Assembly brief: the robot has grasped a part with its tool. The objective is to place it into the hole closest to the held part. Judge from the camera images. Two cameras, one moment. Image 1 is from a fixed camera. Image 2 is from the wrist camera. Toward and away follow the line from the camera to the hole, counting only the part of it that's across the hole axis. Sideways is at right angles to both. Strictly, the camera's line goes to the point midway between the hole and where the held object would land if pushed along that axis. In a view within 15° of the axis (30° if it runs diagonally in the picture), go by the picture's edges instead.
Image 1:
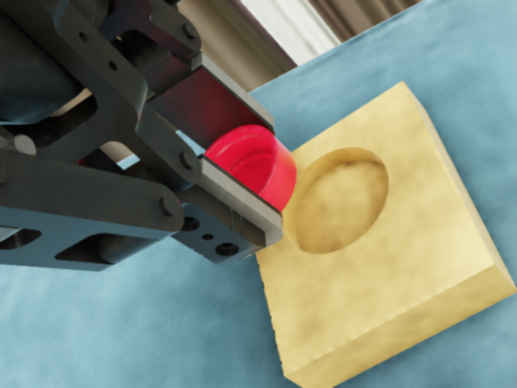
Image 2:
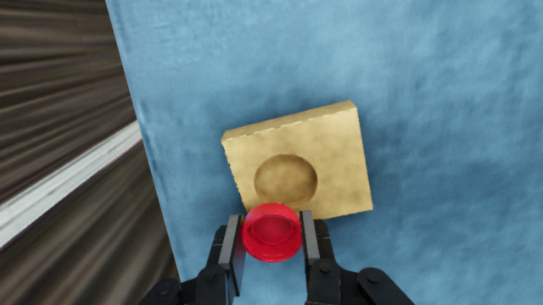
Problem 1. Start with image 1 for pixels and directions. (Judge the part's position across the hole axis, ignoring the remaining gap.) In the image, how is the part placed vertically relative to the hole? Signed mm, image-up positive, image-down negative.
-13.9 mm
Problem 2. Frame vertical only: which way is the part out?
Toward the bottom
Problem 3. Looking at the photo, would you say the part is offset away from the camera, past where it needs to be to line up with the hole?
Yes
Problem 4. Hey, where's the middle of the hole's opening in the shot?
[333, 199]
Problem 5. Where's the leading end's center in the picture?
[255, 190]
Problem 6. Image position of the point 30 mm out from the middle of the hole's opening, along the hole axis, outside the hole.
[276, 144]
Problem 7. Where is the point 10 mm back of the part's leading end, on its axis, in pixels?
[235, 175]
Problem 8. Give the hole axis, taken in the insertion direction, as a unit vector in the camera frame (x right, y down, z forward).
[0.57, 0.49, 0.66]
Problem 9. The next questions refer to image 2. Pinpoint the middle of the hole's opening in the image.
[285, 183]
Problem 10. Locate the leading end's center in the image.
[272, 225]
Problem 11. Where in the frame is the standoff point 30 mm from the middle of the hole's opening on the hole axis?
[286, 214]
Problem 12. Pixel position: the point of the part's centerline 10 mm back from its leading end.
[272, 236]
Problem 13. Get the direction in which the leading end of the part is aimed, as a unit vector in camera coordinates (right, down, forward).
[0.01, -0.40, 0.91]
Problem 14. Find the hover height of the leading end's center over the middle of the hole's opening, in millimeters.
7.4 mm
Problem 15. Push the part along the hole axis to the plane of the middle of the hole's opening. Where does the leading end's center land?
[272, 217]
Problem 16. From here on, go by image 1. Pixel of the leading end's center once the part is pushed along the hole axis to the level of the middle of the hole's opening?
[268, 202]
